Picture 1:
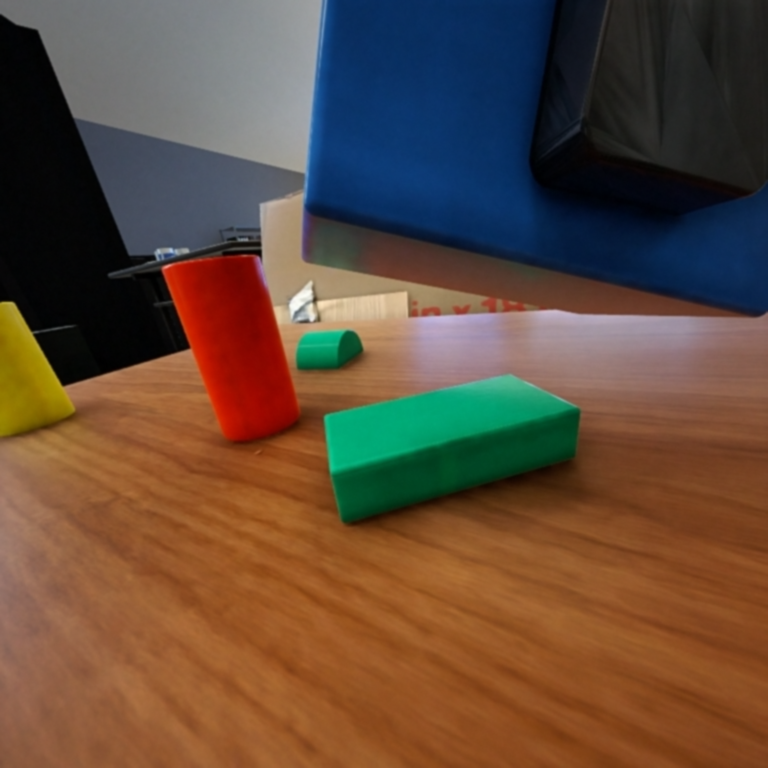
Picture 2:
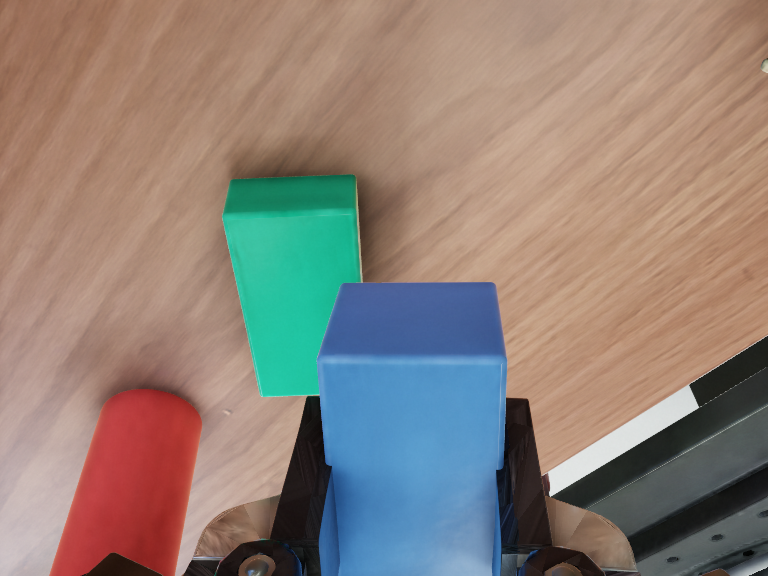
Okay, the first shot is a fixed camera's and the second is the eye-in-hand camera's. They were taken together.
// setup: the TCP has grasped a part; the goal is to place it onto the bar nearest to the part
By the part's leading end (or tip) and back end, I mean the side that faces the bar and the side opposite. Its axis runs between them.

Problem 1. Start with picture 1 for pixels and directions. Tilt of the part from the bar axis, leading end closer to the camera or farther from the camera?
Closer
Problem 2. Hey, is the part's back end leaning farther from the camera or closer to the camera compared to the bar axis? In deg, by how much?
Farther, 13 degrees
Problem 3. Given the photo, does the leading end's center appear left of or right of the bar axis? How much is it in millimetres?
Right, 13.2 mm
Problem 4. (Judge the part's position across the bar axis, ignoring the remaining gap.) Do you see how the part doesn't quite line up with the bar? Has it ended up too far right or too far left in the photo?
It's ended up too far right.
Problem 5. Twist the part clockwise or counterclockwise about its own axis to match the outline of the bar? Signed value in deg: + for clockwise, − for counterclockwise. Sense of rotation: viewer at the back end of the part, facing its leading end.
1
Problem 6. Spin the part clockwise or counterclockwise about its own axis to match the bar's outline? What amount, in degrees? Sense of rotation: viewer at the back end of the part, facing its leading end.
Clockwise, 1 degree
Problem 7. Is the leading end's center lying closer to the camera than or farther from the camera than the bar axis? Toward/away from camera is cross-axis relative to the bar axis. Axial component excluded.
Closer
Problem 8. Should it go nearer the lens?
No
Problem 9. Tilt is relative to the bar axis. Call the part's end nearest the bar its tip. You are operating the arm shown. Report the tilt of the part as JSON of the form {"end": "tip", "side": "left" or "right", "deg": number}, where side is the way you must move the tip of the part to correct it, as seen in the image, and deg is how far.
{"end": "tip", "side": "right", "deg": 13}
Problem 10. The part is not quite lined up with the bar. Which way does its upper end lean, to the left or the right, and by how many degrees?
To the right, 13°
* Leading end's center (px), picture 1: (506, 287)
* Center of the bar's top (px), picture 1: (440, 411)
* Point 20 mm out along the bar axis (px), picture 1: (434, 336)
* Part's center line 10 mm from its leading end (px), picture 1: (522, 215)
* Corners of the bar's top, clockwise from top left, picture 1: (322, 414), (510, 372), (584, 407), (328, 473)
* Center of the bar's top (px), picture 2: (302, 315)
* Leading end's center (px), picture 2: (420, 414)
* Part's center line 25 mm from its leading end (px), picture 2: (415, 497)
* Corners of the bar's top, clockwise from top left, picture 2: (218, 215), (357, 209), (368, 394), (259, 399)
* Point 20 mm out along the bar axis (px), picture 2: (297, 380)
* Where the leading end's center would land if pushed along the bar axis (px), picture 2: (411, 305)
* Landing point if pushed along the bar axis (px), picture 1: (505, 464)
